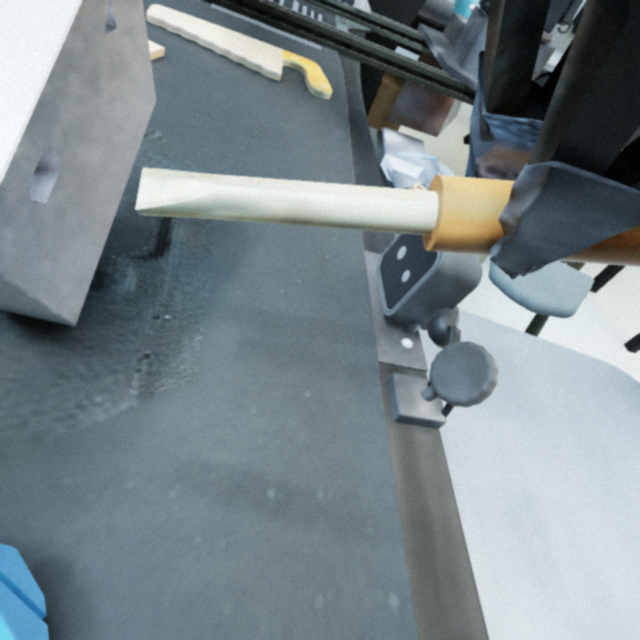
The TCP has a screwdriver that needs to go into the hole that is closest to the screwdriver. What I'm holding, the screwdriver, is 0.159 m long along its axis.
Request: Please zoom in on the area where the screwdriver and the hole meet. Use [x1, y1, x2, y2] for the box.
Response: [0, 0, 370, 370]
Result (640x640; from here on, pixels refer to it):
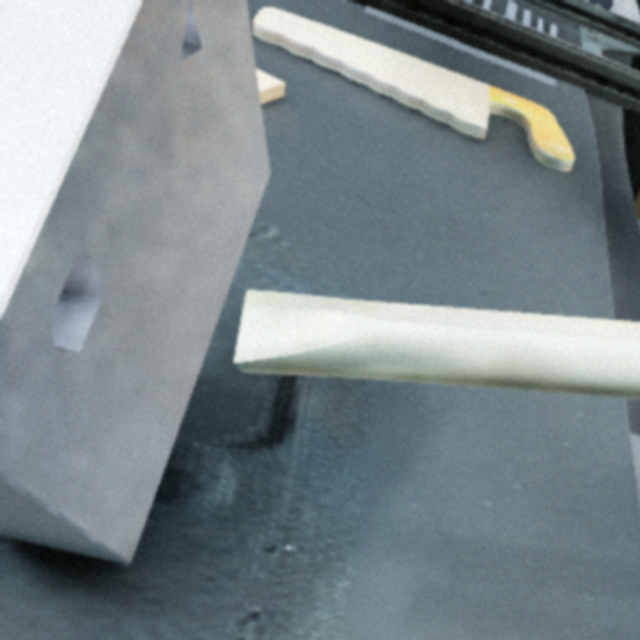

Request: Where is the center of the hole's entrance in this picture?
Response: (78, 306)

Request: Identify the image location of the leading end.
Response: (242, 330)

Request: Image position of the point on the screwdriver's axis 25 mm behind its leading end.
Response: (409, 343)

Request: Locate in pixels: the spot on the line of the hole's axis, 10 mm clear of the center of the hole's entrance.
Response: (149, 328)

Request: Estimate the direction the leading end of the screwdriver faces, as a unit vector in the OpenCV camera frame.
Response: [-1.00, -0.07, -0.02]

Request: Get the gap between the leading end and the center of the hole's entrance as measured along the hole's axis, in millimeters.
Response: 23.4

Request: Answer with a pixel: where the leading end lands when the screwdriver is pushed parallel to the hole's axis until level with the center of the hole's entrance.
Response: (73, 279)

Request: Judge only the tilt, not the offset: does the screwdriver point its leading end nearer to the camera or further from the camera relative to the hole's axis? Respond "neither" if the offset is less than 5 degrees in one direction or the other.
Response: Further

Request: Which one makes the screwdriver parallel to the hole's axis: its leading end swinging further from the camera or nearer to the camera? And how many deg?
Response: 9.3 degrees nearer

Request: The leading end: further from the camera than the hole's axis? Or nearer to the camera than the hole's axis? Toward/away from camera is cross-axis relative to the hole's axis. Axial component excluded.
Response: Nearer

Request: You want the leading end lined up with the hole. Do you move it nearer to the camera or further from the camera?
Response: Further

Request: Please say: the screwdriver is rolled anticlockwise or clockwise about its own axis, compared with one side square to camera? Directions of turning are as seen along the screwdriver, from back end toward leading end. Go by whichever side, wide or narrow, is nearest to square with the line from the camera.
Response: Clockwise
